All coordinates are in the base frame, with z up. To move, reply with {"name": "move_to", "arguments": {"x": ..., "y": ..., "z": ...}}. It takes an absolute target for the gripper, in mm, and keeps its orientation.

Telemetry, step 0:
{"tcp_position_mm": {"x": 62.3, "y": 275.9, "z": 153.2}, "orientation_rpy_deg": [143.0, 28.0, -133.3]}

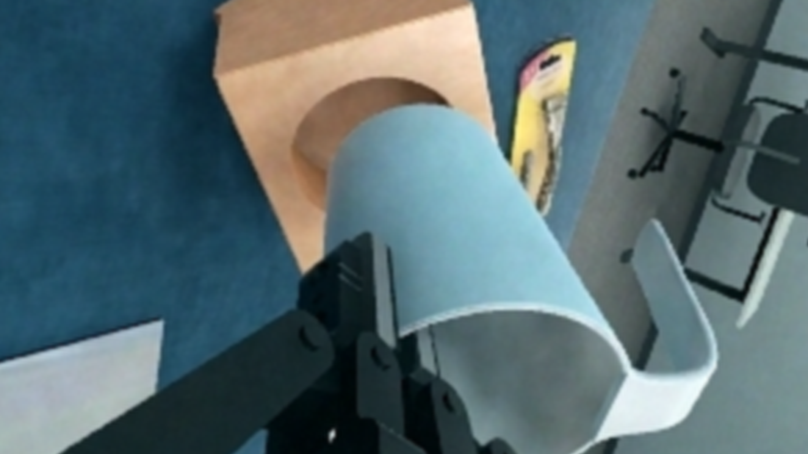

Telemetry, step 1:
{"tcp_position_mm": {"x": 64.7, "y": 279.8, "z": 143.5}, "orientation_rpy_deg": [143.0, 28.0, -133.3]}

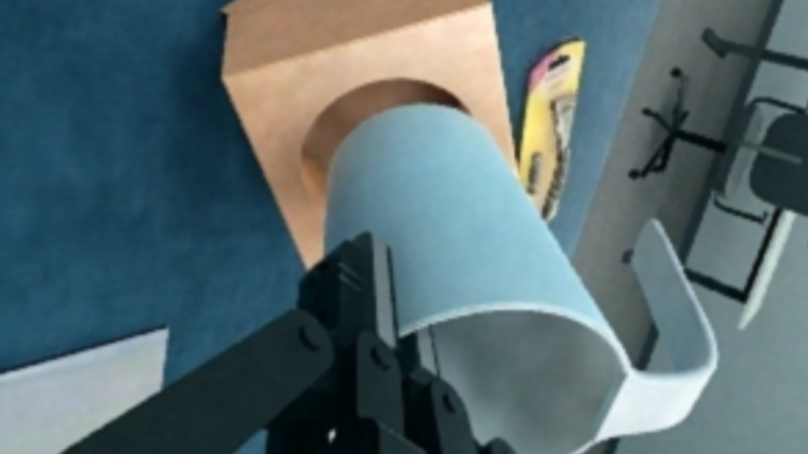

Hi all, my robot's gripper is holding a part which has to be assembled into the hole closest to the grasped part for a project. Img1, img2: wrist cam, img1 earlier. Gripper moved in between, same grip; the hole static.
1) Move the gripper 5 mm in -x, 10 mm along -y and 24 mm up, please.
{"name": "move_to", "arguments": {"x": 59.7, "y": 269.8, "z": 167.5}}
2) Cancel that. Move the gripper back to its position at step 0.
{"name": "move_to", "arguments": {"x": 62.3, "y": 275.9, "z": 153.2}}
